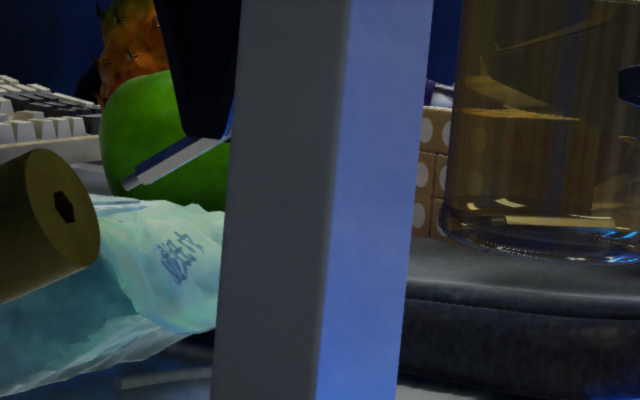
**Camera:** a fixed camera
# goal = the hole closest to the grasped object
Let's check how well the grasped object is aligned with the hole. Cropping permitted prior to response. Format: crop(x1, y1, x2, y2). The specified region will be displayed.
crop(50, 80, 270, 300)
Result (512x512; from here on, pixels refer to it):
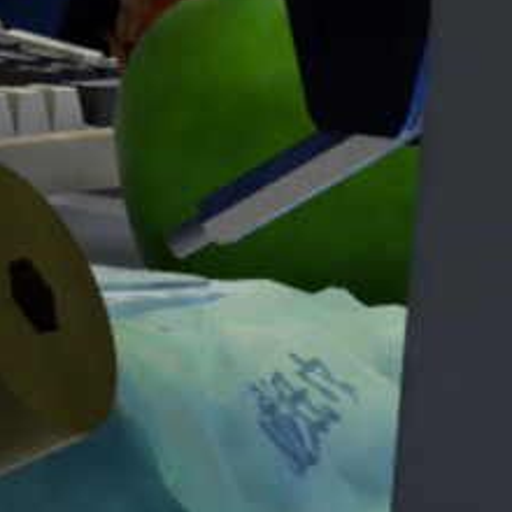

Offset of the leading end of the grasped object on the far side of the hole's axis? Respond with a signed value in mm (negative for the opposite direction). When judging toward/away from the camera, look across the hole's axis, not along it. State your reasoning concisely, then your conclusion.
Leading end at (173, 245), hole at (32, 295)
Gap along the axis ≈ 14.3 mm
Pushed straight in, it lands at (50, 301)
Its miss has a component of 13.6 px farther from the camera
Scale that way ≈ 4.62 px/mm
Offset = 13.6 / 4.62 = 2.9 mm
So: +2.9

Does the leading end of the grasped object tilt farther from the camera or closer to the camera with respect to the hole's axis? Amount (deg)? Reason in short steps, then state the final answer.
Leading end at (173, 245)
20 mm back along its center line: (337, 150)
If it were straight, that would be at (351, 165)
The difference has a component of 4.8 px closer to the camera
At about 3.72 px/mm, that's 4.8 / 3.72 = 1.3 mm
Its back end leans asin(1.3 / 20) = 4° that way, so its leading end points farther from the camera
So: farther, 4°

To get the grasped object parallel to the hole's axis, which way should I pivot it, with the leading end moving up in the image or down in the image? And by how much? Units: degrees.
up, 5°

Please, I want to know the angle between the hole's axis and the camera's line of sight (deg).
64°

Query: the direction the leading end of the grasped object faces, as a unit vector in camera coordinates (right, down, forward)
[-0.82, 0.45, 0.36]

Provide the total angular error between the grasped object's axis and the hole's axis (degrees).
6°
